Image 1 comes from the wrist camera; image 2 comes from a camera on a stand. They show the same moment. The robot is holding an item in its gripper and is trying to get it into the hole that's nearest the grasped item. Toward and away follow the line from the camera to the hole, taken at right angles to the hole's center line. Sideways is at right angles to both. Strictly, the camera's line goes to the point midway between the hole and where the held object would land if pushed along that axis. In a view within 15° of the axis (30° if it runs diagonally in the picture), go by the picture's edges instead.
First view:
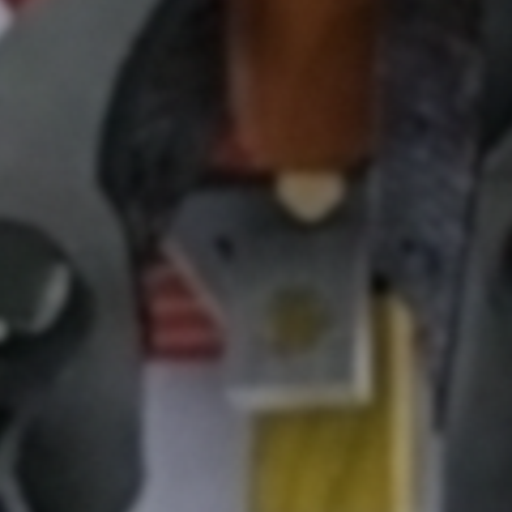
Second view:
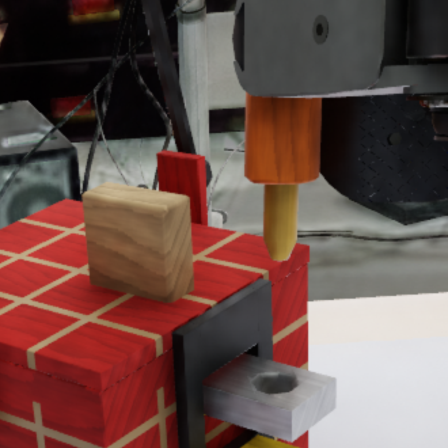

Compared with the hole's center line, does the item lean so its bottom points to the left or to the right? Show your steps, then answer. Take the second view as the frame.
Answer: Bottom at [279, 259]
20 mm back along its center line: [282, 154]
If it were straight, that would be at [277, 159]
The difference has a component of 4.5 px to the right
At about 5.49 px/mm, that's 4.5 / 5.49 = 0.8 mm
Its tail end leans asin(0.8 / 20) = 2° that way, so its bottom points to the left
Final answer: Left

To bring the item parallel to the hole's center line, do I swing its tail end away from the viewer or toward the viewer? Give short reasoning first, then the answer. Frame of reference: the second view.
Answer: If it were straight, the item would be seen about 68° from end-on
It's seen about 80° from end-on
Its tail end leans 80 - 68 = 12° away from the viewer, so its bottom points toward the viewer
Final answer: Toward

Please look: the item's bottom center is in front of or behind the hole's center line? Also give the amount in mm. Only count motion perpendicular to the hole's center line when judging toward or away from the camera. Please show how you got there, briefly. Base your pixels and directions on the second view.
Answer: The second view: bottom at [279, 259], hole at [274, 382]
The first view: bottom at [310, 205], hole at [290, 316]
Let g be the gap along the axis, d the offset away from the second view's camera, and s the offset to the right in the second view
s ≈ 1.4 mm
In the second view it looks 23.6 mm out along the axis: 0.88 g + 0.47 d = 23.6
In the first view it looks 7.8 mm across the axis (right is positive): 1.0 d + 0.06 s = 7.8
Solving: g = 22.7 mm, d = 7.7 mm
Final answer: 7.7 mm behind
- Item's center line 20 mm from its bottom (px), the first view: [308, 95]
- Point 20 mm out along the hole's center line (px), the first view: [248, 246]
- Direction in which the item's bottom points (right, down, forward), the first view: [0.00, 0.66, 0.75]
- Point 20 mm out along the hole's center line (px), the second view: [272, 288]
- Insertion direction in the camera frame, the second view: [0.11, 0.89, 0.45]
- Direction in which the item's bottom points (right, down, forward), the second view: [0.03, 0.97, 0.26]
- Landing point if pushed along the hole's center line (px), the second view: [281, 364]
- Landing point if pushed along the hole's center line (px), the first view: [351, 288]

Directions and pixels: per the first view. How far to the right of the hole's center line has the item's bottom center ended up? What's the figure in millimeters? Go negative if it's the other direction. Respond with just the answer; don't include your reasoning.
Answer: 7.9

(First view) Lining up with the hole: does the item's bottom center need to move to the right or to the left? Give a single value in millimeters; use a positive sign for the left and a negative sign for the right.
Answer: 7.9
